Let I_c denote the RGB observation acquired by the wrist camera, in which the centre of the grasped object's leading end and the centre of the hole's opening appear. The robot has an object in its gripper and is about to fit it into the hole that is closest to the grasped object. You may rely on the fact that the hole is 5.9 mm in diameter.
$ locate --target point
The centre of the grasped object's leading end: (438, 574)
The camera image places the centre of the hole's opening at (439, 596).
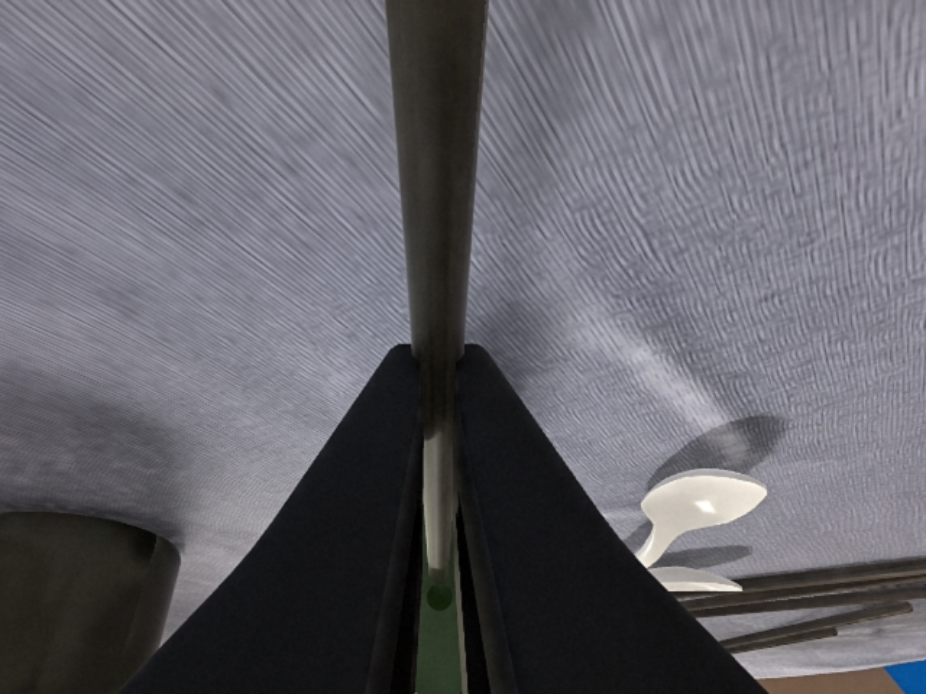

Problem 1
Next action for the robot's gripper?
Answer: Tilt the object's tail end 2° toward the top of the picture, pivoting on its leading end. Shift the object 4.3 mm toward the bottom of the picture. Then guide it straight in.
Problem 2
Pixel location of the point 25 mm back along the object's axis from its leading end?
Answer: (438, 541)
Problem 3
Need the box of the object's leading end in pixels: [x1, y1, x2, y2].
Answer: [429, 564, 448, 584]
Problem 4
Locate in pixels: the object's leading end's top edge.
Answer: (438, 564)
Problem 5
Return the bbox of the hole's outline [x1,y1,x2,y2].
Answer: [426, 583, 452, 610]
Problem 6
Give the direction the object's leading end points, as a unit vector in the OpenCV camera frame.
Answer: [-0.03, 0.59, 0.81]
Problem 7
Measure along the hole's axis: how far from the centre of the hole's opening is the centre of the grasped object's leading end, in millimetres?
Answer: Can't tell exactly when looking along the axis: roughly 0 to 9 mm. A side view would settle it.
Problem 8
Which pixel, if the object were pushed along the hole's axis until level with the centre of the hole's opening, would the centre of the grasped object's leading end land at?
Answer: (438, 577)
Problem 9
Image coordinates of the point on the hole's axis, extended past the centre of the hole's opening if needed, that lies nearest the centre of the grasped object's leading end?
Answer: (439, 593)
